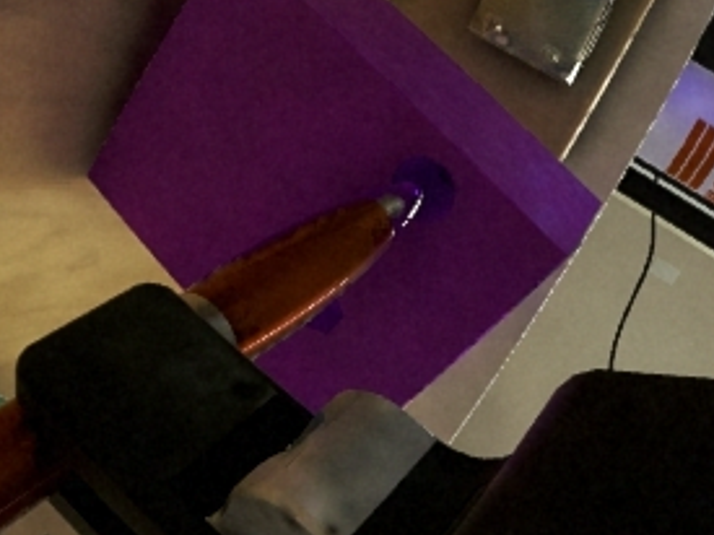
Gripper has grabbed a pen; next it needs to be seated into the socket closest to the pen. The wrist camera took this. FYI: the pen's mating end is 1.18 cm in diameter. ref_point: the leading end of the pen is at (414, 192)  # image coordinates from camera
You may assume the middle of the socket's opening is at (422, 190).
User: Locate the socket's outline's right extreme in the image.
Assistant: (455, 194)

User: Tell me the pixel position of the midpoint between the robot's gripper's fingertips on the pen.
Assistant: (83, 370)

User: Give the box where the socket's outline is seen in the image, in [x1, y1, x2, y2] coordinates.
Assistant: [390, 156, 454, 223]

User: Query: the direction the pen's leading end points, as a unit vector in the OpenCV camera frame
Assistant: [0.55, -0.28, 0.78]

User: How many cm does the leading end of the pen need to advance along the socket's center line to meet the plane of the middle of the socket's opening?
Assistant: 0.2 cm

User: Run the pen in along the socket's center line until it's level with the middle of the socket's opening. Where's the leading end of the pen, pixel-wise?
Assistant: (418, 189)

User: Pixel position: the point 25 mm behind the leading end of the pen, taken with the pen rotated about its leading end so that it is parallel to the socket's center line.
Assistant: (349, 233)

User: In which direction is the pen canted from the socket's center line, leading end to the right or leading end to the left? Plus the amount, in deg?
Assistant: 7° right

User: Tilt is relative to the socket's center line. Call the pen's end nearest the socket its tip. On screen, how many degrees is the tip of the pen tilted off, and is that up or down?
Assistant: 7°, up

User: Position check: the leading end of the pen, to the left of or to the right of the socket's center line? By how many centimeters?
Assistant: 0.1 cm left
